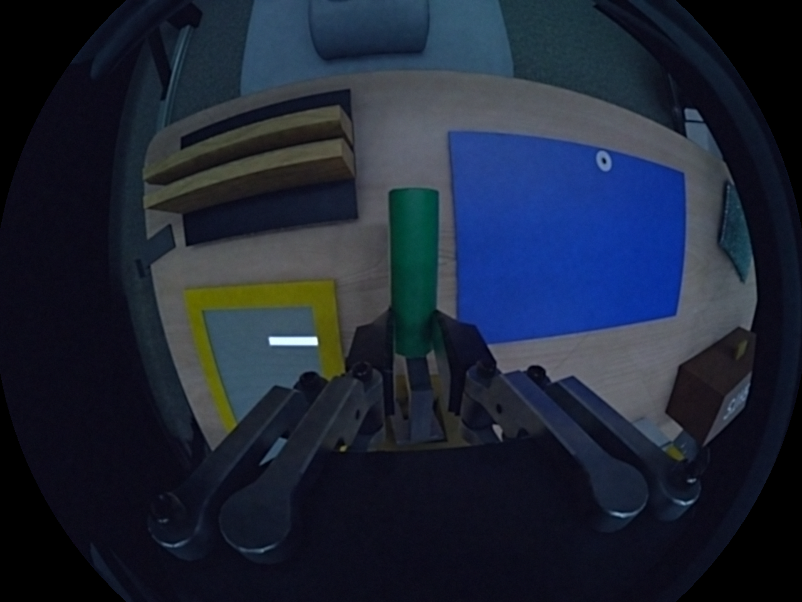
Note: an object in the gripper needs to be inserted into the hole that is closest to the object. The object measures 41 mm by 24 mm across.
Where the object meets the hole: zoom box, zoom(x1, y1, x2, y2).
zoom(220, 140, 590, 510)
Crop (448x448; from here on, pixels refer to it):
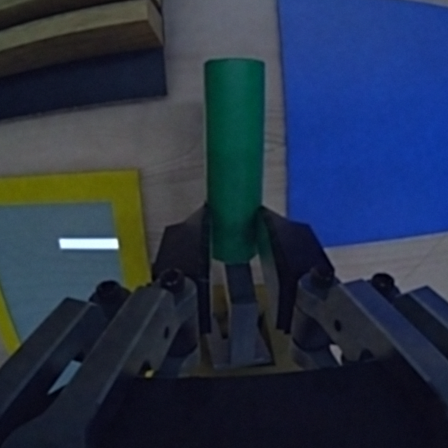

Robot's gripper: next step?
Swing the object's tail end 2 deg to the far side, pivoting on its leading end. Twist it 10 deg clockwise, as seen from its tail end. Move the object 5 mm right and 3 mm to the far side. Then push it straight in.

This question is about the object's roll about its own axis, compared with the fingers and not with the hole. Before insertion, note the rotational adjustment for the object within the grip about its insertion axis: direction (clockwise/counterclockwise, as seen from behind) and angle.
Clockwise, 10°

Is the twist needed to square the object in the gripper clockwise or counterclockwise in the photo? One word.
clockwise

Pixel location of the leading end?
(231, 335)

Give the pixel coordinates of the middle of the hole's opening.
(242, 336)

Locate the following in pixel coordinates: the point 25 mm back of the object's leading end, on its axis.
(232, 290)

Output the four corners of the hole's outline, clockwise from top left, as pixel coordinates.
(215, 310), (264, 309), (276, 366), (216, 367)

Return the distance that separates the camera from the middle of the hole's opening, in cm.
16.2 cm

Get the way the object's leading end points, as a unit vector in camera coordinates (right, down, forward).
[0.00, 0.95, 0.31]

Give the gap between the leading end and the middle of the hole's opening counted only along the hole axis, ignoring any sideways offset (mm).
2

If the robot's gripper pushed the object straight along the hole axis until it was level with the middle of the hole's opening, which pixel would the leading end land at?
(231, 339)

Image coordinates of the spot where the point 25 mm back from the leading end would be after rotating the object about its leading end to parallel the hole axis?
(232, 289)
